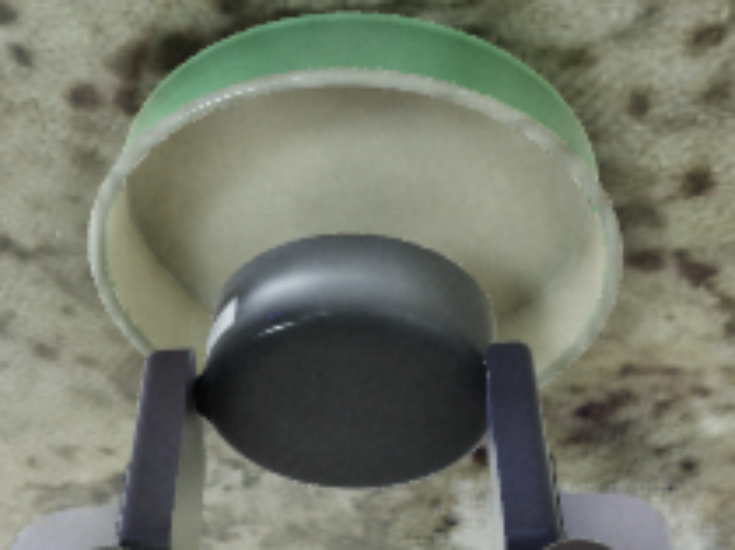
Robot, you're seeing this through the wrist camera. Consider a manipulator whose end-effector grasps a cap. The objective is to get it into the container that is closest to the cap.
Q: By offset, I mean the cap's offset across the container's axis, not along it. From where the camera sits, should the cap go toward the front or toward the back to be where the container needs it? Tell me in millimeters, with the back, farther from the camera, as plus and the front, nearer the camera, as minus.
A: -8 mm
